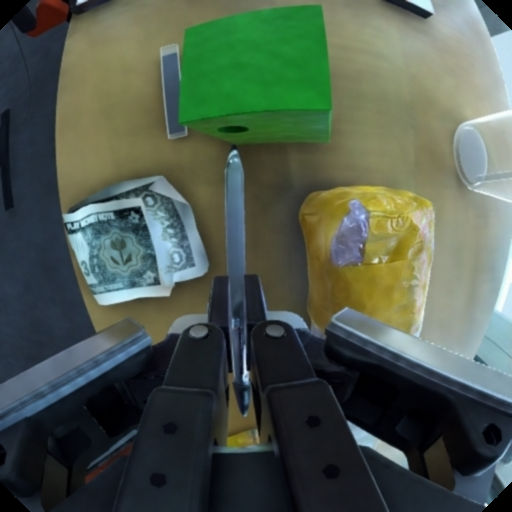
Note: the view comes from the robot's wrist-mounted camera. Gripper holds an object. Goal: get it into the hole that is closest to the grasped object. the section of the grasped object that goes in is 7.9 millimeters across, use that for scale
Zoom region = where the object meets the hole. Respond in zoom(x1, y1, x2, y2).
zoom(140, 110, 270, 240)
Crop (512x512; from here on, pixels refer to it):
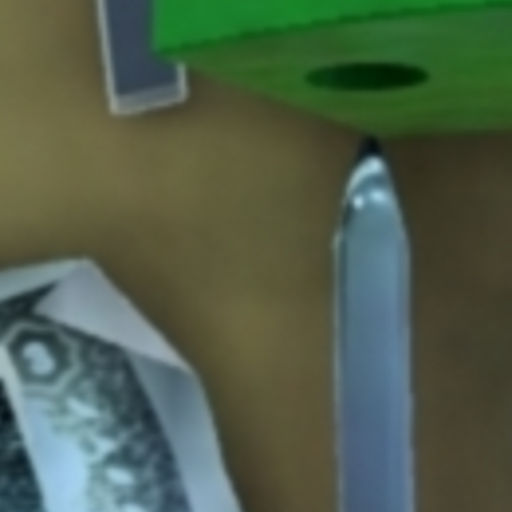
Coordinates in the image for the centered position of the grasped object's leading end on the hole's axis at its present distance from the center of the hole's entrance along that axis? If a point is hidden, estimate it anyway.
[367, 140]
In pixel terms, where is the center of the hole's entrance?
[366, 77]
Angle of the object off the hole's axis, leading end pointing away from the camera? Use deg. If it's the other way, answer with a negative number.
6.4
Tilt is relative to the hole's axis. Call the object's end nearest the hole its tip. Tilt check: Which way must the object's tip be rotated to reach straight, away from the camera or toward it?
The tip must be rotated 6.4° toward the camera.
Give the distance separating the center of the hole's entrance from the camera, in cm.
10.6 cm
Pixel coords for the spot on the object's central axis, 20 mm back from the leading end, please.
[373, 318]
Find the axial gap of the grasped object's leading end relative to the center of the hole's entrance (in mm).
7
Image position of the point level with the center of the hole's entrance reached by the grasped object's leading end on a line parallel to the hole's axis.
[369, 74]
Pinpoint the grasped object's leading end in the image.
[370, 138]
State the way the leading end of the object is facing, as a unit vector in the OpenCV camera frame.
[-0.02, -0.98, -0.19]
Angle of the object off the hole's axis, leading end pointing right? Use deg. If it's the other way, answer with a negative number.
-0.4
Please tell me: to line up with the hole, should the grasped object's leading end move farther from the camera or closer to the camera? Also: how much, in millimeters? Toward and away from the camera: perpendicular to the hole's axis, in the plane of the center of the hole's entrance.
2 mm farther
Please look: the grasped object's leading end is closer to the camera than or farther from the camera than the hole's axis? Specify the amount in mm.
2 mm closer
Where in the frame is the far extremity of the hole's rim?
[367, 90]
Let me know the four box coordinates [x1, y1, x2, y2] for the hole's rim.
[303, 62, 430, 90]
